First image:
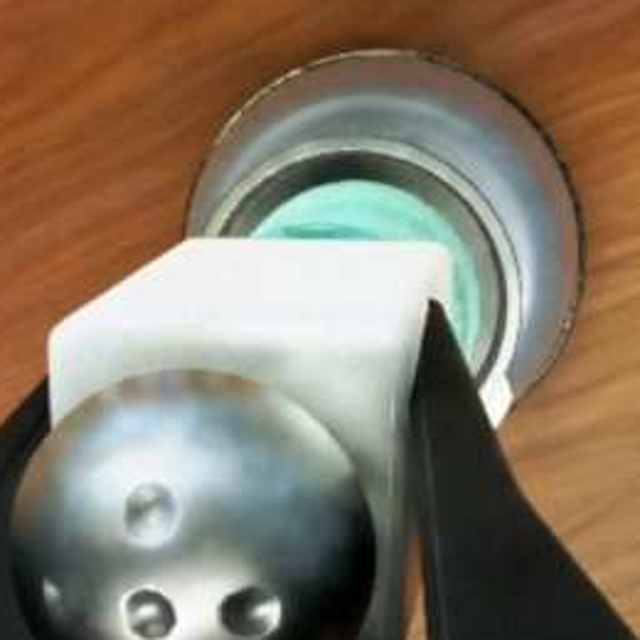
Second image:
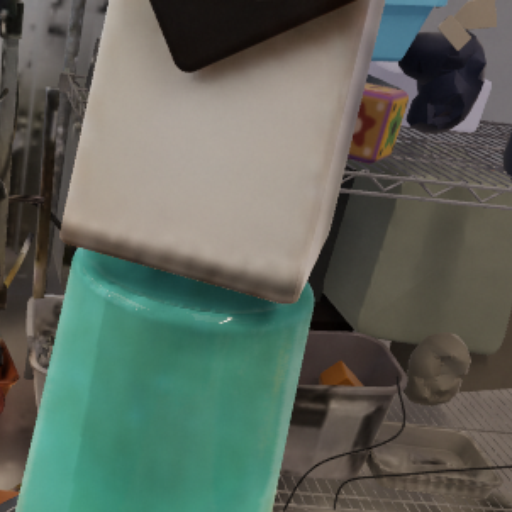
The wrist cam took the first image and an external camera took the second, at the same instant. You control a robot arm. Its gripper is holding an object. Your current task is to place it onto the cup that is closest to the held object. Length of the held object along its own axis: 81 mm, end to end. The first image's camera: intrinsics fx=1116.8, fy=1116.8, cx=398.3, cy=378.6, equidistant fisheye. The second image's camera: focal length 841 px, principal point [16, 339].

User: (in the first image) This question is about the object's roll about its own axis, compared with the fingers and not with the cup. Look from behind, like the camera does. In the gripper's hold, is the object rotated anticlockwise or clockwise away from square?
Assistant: It's rotated clockwise by 7.6 degrees.
